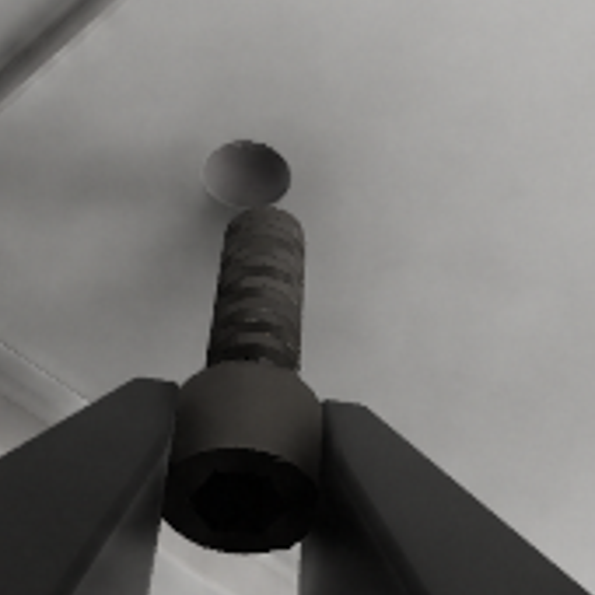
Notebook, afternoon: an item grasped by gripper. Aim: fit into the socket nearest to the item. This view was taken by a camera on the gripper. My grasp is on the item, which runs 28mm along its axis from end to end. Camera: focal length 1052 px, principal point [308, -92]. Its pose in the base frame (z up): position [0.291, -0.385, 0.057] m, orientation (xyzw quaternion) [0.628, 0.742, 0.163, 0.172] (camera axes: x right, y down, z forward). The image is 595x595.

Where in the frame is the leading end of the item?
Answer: [265, 238]

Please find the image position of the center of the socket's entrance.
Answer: [246, 176]

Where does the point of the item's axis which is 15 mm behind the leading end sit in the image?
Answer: [253, 361]

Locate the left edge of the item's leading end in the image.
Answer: [224, 233]

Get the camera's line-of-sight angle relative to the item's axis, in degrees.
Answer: 43

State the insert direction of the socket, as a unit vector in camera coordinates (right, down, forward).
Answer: [0.05, -0.46, 0.89]

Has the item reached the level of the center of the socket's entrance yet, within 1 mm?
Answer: No

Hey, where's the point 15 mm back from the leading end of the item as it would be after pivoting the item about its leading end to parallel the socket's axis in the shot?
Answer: [250, 364]

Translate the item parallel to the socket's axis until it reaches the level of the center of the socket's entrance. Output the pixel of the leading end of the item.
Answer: [269, 199]

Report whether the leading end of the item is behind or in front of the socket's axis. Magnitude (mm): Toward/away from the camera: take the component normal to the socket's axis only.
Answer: 2.7 mm behind

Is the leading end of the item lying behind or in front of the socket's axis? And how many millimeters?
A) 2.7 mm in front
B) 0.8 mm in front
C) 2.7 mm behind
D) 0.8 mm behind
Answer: C

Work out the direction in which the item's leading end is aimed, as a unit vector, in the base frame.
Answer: [0.03, -0.01, -1.00]

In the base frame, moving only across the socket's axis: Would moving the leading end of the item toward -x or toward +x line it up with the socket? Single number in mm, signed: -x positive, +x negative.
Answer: 2.6

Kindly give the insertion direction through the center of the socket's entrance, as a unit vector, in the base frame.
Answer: [0.00, 0.00, -1.00]

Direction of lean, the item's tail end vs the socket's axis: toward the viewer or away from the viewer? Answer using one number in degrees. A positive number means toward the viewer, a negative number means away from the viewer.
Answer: 1

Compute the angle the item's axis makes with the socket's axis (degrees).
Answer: 2
